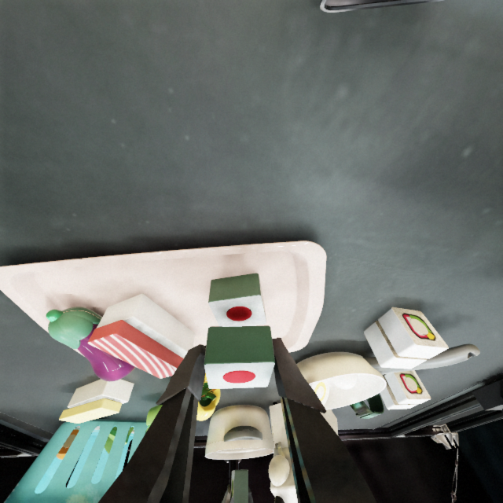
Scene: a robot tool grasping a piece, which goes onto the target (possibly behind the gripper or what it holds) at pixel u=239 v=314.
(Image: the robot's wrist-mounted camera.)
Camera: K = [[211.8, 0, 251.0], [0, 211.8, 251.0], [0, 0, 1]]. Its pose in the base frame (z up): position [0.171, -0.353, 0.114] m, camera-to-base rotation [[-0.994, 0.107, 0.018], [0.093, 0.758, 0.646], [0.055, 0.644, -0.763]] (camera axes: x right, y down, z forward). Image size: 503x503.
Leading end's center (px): (239, 340)
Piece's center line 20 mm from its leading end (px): (239, 374)
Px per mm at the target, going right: 1.4
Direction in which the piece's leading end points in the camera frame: [-0.05, -0.65, 0.76]
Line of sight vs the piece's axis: 63°
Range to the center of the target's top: 16.1 cm
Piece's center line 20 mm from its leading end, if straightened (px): (239, 374)
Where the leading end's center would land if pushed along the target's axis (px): (238, 312)

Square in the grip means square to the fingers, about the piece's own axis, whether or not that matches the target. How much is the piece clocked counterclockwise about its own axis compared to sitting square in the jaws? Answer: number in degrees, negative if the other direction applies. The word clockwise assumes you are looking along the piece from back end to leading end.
-7

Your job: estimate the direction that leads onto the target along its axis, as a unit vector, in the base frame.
[0.00, 0.00, -1.00]

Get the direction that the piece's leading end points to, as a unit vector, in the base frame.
[0.00, -0.01, -1.00]

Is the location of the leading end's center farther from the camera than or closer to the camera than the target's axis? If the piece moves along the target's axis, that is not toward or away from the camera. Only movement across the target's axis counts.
Closer

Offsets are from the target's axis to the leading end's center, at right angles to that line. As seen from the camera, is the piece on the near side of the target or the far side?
near

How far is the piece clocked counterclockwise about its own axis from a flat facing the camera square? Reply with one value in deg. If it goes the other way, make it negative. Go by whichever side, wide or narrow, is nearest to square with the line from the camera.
-1

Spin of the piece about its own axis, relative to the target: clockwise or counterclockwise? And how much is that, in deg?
Clockwise, 12°

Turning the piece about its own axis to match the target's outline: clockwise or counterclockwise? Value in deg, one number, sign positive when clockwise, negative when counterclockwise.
-12

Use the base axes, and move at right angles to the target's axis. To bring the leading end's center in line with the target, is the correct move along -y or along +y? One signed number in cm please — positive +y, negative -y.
0.29
